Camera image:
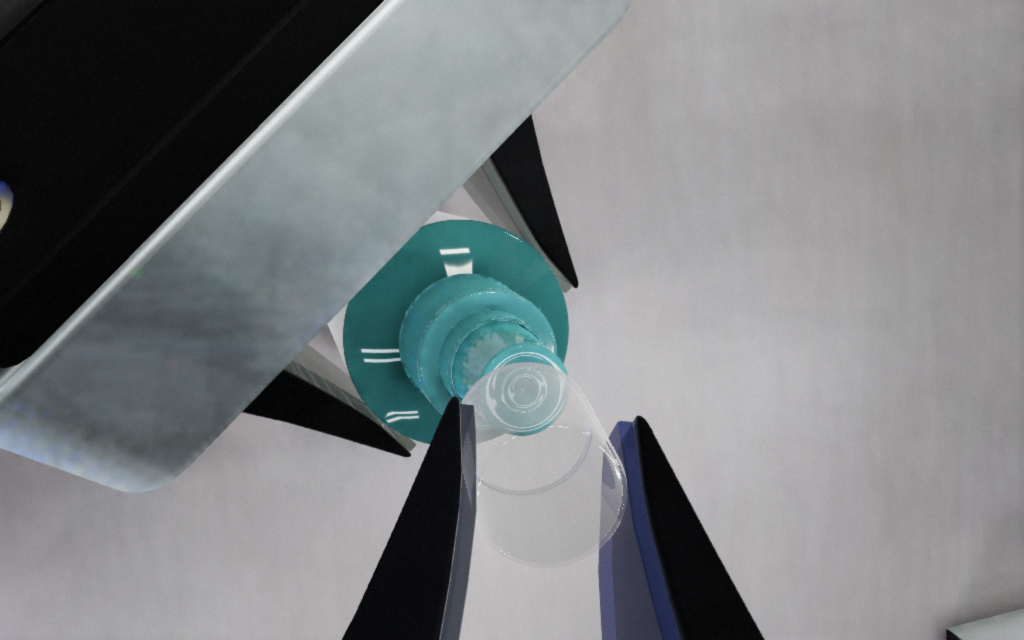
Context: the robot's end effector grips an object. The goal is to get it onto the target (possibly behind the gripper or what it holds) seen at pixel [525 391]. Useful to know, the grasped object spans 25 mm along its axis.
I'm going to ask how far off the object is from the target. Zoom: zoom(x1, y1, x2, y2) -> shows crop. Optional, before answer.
zoom(410, 280, 650, 520)
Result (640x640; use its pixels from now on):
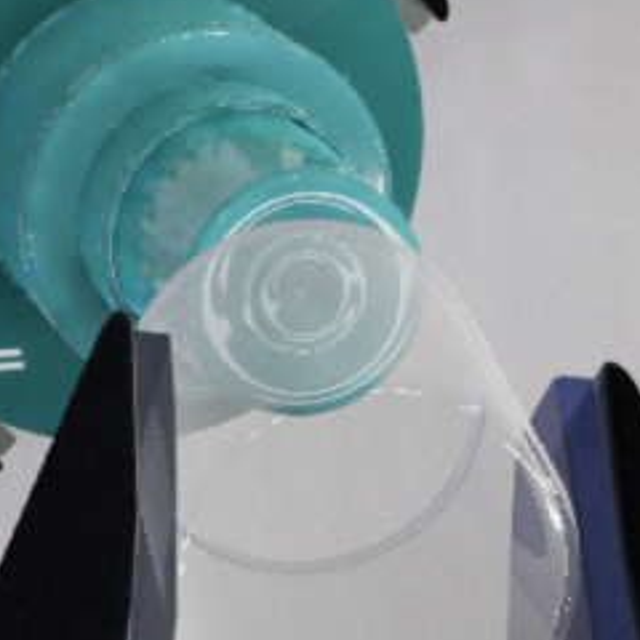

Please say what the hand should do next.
Tilt the object's tail end 8° to the right and 3° toward the top of the picture, pivoting on its leading end. Move the object 4.6 mm toward the top of the picture. Then slide it straight on.
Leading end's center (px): x=304, y=398
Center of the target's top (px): x=307, y=296
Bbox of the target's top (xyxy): [183, 170, 429, 420]
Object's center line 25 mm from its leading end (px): x=375, y=581
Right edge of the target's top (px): x=430, y=288
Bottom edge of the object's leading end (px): x=303, y=572
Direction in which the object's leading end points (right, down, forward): [-0.11, -0.22, 0.97]
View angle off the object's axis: 21°
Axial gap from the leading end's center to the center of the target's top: 4.4 mm
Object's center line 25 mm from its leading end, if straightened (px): x=450, y=553
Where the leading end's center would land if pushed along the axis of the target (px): x=284, y=376
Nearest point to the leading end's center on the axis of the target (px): x=328, y=315
